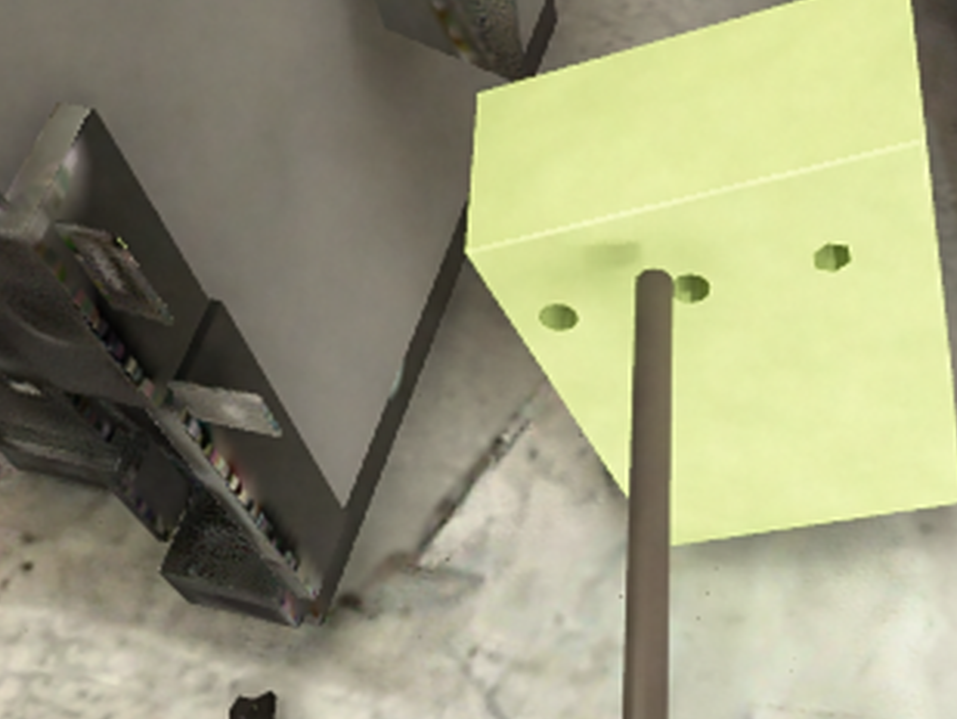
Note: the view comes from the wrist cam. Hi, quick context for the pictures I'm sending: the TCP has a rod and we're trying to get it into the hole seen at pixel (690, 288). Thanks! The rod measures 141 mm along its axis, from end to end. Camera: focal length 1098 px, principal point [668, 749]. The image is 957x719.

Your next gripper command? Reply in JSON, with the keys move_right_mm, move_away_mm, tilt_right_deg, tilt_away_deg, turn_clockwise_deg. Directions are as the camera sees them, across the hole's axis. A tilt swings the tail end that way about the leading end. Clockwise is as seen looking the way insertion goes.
{"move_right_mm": 5.3, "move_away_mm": 9.9, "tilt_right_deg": 0, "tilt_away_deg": 4, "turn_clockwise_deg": 0}
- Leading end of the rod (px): [654, 283]
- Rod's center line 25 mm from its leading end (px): [651, 426]
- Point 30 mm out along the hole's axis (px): [690, 459]
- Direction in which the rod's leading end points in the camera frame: [0.01, -0.92, 0.38]
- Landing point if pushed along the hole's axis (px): [654, 239]
